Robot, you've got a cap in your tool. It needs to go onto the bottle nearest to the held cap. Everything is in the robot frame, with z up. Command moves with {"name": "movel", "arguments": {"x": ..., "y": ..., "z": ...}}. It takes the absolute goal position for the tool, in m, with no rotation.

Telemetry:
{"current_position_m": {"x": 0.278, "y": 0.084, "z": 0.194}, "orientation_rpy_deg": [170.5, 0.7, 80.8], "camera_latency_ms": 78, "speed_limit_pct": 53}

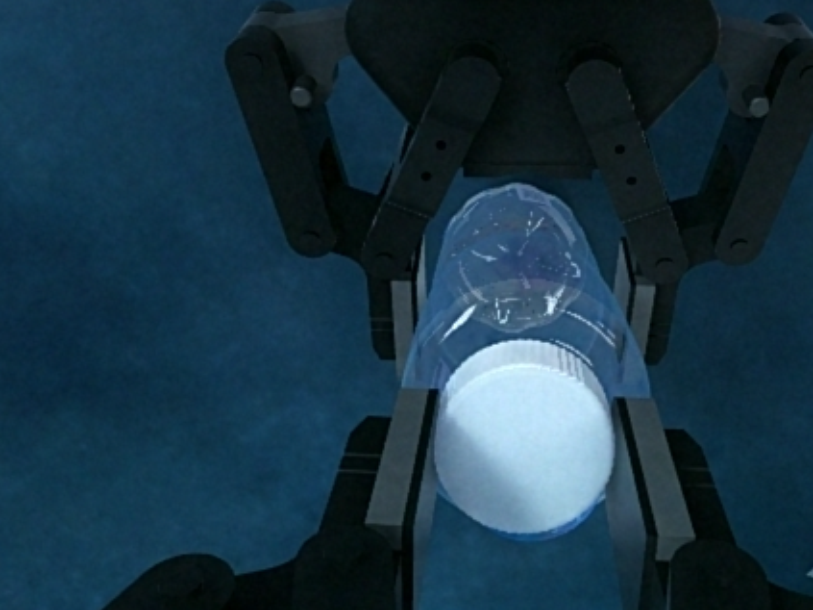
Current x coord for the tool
0.278

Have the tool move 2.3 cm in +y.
{"name": "movel", "arguments": {"x": 0.278, "y": 0.107, "z": 0.194}}

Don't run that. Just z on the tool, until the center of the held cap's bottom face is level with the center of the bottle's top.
{"name": "movel", "arguments": {"x": 0.278, "y": 0.084, "z": 0.192}}
